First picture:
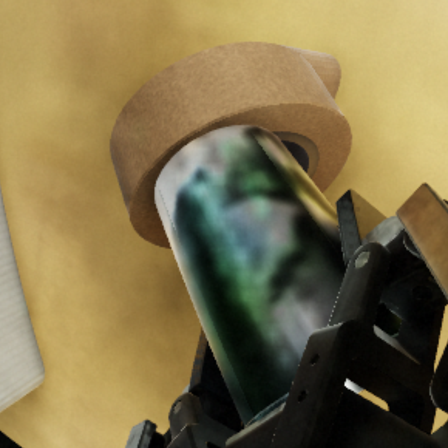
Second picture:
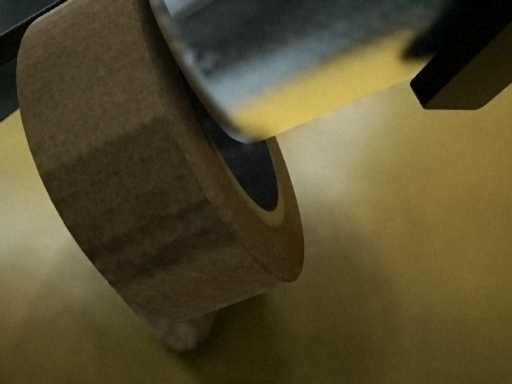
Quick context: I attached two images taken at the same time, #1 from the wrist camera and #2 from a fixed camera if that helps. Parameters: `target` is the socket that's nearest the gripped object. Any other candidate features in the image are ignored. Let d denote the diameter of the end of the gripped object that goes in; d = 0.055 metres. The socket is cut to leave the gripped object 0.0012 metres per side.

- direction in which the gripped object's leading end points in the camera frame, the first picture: [-0.47, -0.70, 0.54]

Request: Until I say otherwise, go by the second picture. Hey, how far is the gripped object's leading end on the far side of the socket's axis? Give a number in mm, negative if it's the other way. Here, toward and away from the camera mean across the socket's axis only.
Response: -17.2

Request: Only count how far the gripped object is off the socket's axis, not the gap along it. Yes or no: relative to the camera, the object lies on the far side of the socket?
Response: No
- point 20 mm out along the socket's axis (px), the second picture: (297, 91)
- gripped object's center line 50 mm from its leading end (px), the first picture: (278, 280)
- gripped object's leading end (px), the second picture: (195, 58)

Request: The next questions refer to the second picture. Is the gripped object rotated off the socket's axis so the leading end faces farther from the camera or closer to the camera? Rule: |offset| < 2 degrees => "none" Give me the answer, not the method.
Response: closer

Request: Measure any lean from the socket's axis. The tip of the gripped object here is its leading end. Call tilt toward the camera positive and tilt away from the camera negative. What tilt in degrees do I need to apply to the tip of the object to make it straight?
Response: -3°
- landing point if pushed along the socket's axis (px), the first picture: (214, 165)
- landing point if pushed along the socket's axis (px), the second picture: (189, 62)
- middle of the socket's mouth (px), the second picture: (235, 120)

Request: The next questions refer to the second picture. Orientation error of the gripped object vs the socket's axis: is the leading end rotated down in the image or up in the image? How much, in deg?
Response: down, 2 degrees

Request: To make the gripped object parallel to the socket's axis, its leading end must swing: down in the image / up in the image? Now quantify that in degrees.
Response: up, 2 degrees
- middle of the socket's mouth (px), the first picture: (246, 186)
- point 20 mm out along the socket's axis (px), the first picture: (264, 226)
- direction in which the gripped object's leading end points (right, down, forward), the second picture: [-0.88, 0.43, 0.21]
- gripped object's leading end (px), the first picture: (216, 169)
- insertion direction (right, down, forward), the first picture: [-0.40, -0.74, 0.54]
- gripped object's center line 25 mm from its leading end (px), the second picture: (284, 9)

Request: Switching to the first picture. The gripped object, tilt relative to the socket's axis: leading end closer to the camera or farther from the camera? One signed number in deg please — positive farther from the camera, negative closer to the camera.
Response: 1
